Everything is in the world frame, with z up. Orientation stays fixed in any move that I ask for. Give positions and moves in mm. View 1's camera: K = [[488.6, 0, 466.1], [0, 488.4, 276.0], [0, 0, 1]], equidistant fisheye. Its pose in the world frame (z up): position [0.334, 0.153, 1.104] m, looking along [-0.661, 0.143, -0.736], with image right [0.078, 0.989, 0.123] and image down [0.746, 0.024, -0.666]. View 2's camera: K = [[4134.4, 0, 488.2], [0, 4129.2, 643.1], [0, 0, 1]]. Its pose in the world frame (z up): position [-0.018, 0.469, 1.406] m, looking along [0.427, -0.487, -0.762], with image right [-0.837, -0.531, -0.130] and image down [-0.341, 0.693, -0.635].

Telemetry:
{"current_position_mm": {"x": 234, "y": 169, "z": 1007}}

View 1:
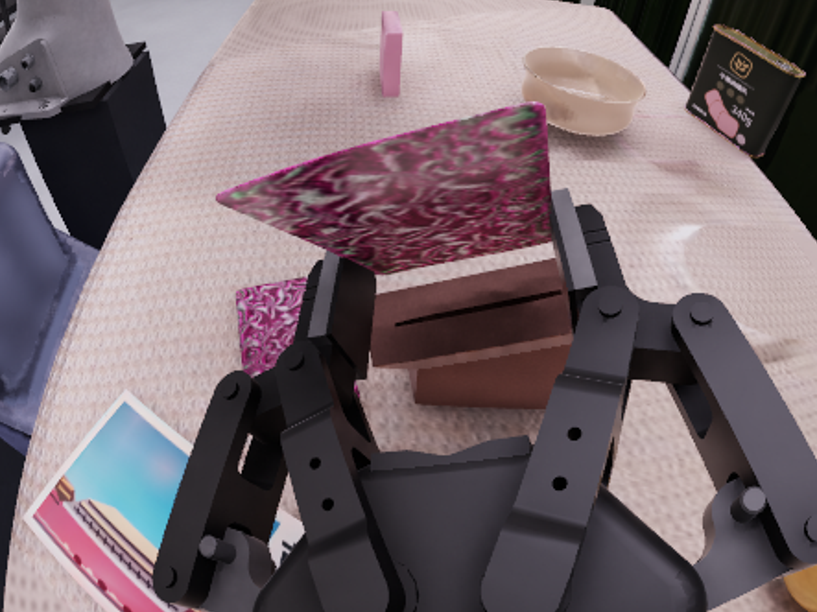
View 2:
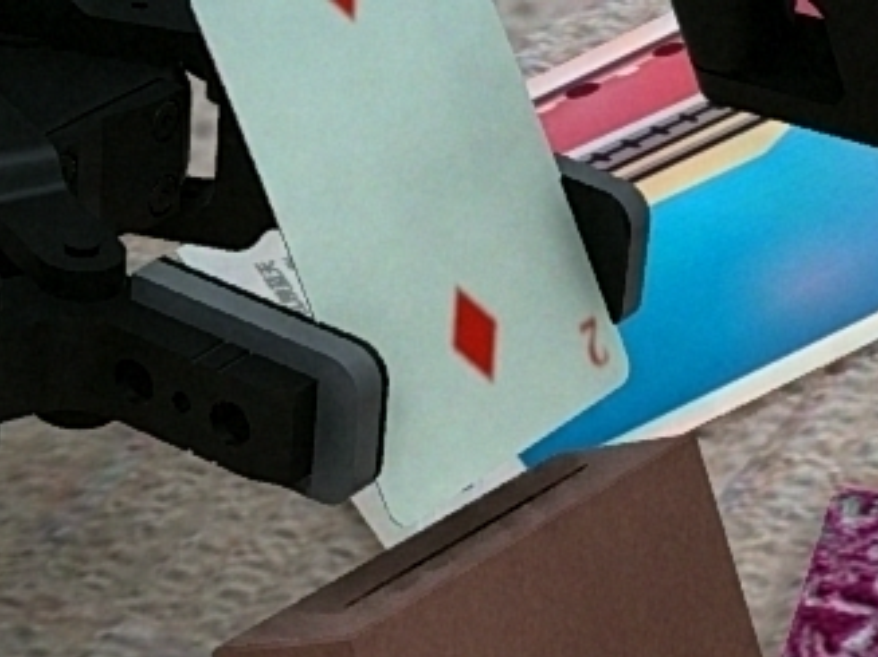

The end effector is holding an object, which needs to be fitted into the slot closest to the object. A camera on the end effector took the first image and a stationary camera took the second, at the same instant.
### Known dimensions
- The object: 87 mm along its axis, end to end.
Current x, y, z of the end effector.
{"x": 234, "y": 169, "z": 1007}
